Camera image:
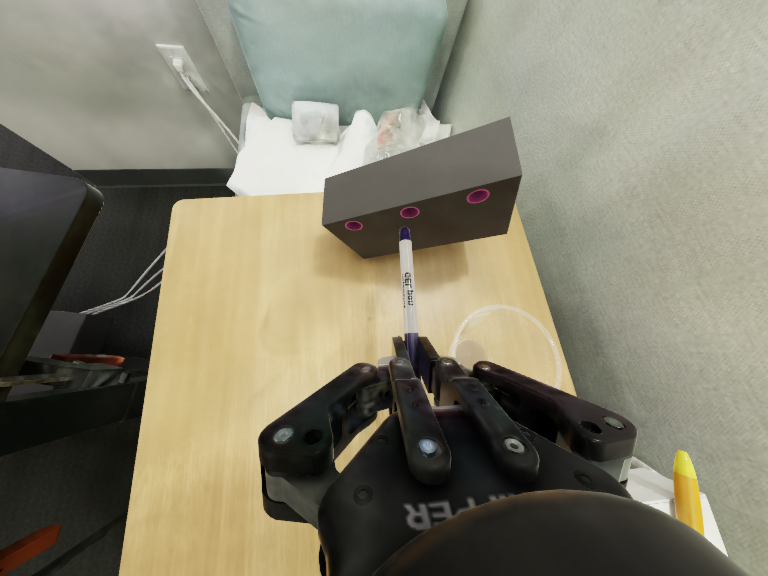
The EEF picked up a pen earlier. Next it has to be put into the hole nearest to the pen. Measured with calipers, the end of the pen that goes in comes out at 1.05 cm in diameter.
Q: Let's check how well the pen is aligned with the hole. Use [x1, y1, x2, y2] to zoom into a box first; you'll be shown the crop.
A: [360, 190, 460, 290]
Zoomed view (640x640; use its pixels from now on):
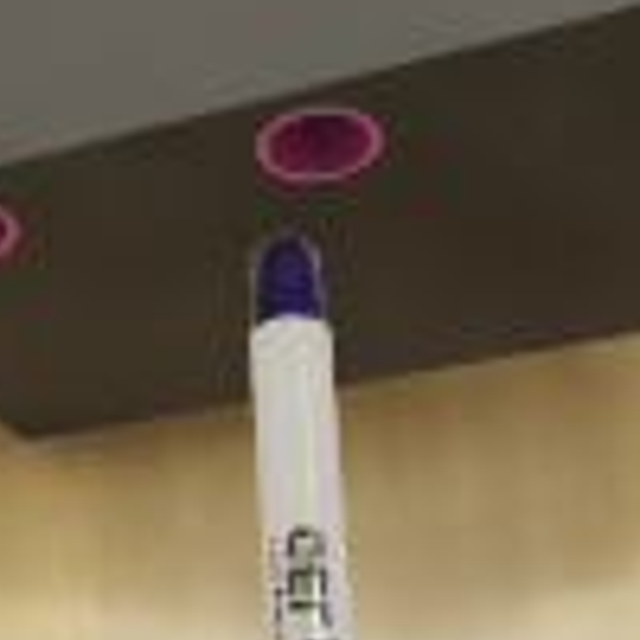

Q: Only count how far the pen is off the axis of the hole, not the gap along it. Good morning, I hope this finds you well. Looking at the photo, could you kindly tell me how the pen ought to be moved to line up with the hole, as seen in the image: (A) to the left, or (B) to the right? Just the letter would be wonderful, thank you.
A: B

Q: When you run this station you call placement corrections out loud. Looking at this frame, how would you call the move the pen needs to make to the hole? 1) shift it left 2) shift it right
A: 2

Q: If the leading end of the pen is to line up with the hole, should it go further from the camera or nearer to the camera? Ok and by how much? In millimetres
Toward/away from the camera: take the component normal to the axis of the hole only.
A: nearer, 1.0 mm
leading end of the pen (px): (283, 241)
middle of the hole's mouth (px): (318, 145)
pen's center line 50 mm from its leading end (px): (304, 589)
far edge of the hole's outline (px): (319, 175)
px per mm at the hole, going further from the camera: 4.3
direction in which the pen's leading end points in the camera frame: [-0.02, -0.95, 0.30]
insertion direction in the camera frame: [-0.01, -0.96, 0.27]
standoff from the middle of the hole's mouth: 13.8 mm
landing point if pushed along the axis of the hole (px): (280, 152)
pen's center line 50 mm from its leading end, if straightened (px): (299, 594)
